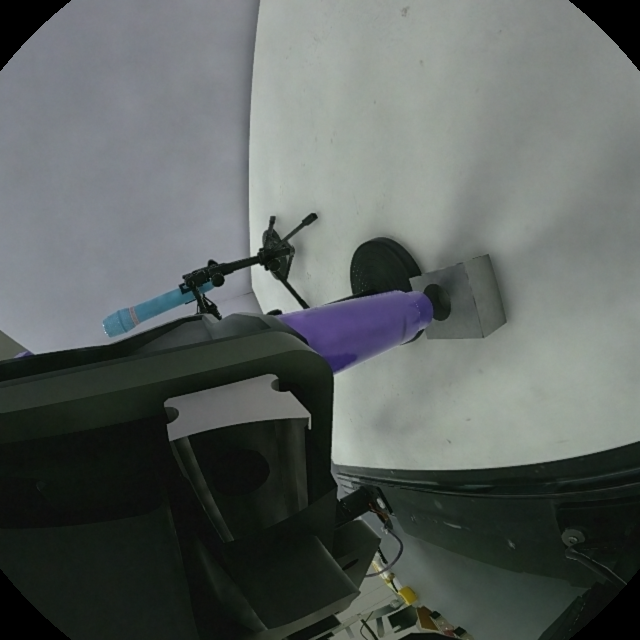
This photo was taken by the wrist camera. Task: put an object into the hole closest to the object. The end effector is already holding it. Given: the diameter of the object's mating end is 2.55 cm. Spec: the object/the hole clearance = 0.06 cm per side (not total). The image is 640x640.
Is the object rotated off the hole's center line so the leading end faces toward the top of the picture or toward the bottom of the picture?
Down
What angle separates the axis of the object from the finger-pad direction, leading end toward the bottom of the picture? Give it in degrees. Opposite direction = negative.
0
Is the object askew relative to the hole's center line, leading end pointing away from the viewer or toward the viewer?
Away
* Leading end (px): (417, 310)
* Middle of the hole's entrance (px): (436, 302)
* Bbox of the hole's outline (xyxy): [422, 283, 451, 320]
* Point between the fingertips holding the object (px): (182, 369)
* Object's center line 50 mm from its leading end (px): (365, 327)
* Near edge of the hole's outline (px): (448, 297)
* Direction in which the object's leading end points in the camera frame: [0.79, -0.21, 0.57]
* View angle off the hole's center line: 47°
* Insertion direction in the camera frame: [0.88, -0.32, 0.34]
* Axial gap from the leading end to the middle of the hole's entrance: 18.9 mm
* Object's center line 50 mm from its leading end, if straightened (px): (354, 336)
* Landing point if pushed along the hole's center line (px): (436, 301)
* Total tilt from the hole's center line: 16°
